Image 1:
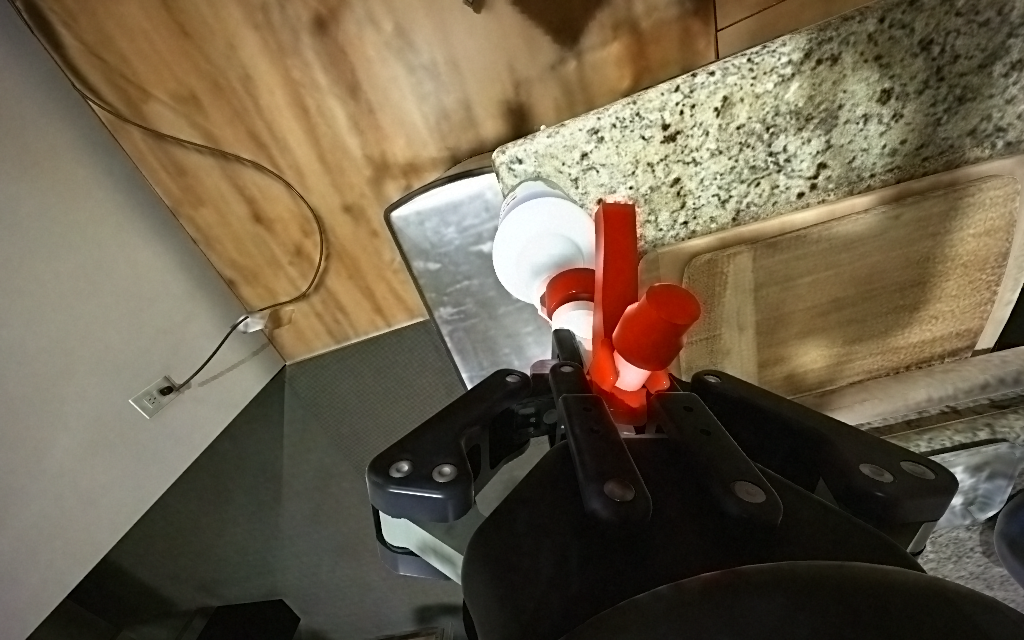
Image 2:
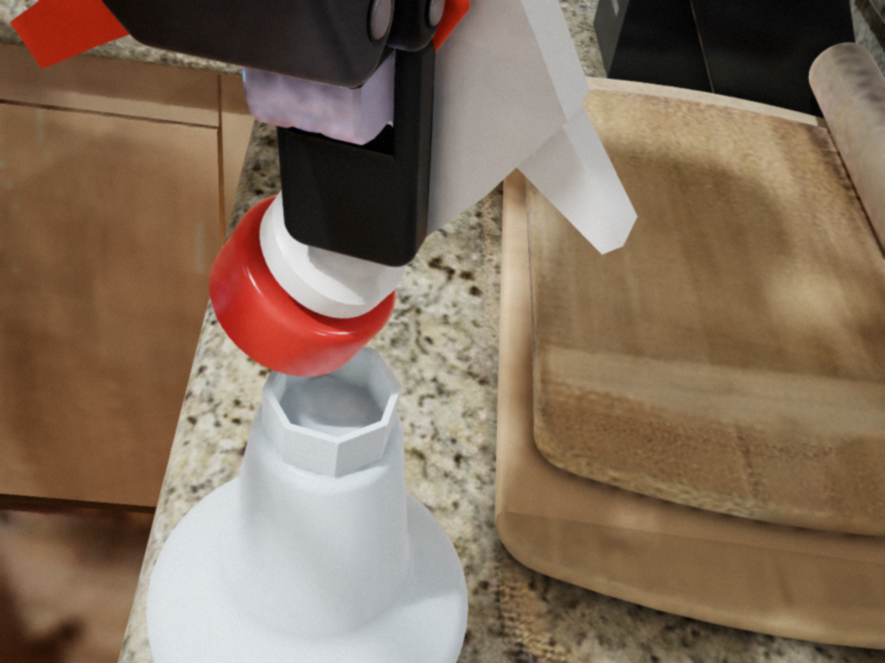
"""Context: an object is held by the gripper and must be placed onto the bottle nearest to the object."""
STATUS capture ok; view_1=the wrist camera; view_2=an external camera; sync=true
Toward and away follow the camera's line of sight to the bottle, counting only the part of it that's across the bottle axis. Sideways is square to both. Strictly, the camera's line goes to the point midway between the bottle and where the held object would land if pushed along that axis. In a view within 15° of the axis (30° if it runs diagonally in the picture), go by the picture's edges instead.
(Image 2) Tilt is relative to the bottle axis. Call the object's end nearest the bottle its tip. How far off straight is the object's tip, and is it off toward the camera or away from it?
11°, away from the camera
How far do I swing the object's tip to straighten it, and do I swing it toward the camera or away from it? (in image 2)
11°, toward the camera
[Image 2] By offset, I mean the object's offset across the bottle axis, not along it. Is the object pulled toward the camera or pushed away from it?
pushed
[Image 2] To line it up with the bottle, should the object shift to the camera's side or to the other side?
the camera's side
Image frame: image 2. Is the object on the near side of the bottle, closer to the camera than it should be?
No
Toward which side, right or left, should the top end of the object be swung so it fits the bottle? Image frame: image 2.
left
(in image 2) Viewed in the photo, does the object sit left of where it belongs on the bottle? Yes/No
Yes
